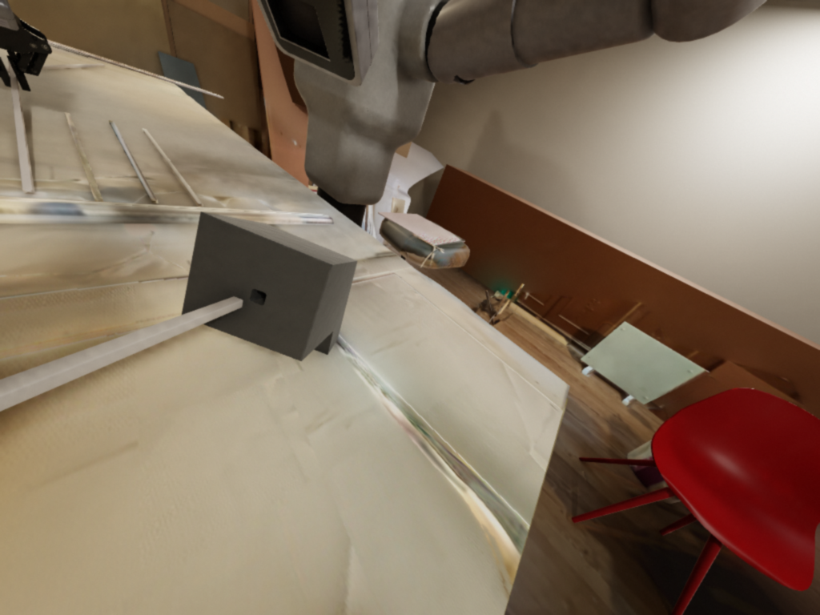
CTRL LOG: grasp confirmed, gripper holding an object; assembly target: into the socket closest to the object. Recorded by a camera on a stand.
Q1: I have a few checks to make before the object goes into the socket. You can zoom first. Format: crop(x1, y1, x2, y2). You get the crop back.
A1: crop(180, 240, 290, 350)
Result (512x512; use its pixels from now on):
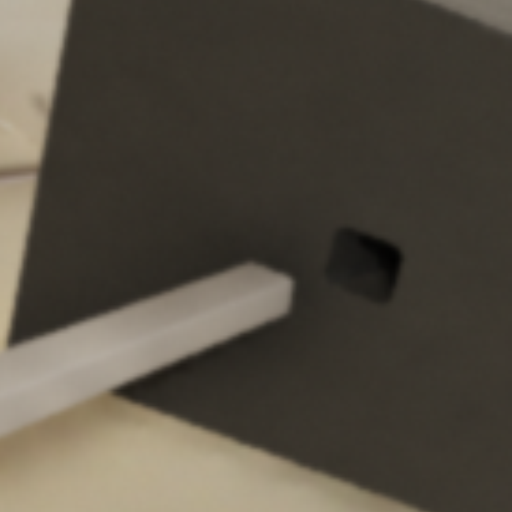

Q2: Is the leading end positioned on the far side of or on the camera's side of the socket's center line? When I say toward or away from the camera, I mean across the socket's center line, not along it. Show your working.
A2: Leading end at (266, 289), socket at (363, 265)
Gap along the axis ≈ 3.1 mm
Pushed straight in, it lands at (286, 283)
Its miss has a component of 78.3 px away from the camera
Scale that way ≈ 8.46 px/mm
Offset = 78.3 / 8.46 = 9.3 mm
Answer: Far side

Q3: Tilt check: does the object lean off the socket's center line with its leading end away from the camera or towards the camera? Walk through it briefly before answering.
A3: If it were straight, the object would be seen about 39° from end-on
It's seen about 42° from end-on
Its rear end leans 42 - 39 = 3° away from the camera, so its leading end points towards the camera
Answer: Towards

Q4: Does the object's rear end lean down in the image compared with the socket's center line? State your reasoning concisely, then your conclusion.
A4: Leading end at (266, 289)
20 mm back along its center line: (108, 351)
If it were straight, that would be at (108, 333)
The difference has a component of 17.1 px down in the image
At about 11.29 px/mm, that's 17.1 / 11.29 = 1.5 mm
Its rear end leans asin(1.5 / 20) = 4° that way, so its leading end points up in the image
Answer: Yes

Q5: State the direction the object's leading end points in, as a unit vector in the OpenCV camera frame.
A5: [0.05, -0.31, 0.95]

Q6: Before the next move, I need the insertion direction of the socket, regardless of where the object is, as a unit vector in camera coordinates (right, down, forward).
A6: [0.03, -0.23, 0.97]

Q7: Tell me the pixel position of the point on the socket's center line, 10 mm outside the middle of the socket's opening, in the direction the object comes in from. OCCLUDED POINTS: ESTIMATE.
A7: (300, 283)

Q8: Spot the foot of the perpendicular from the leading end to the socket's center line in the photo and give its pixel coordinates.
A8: (345, 270)

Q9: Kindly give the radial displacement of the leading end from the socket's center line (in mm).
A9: 9.3 mm
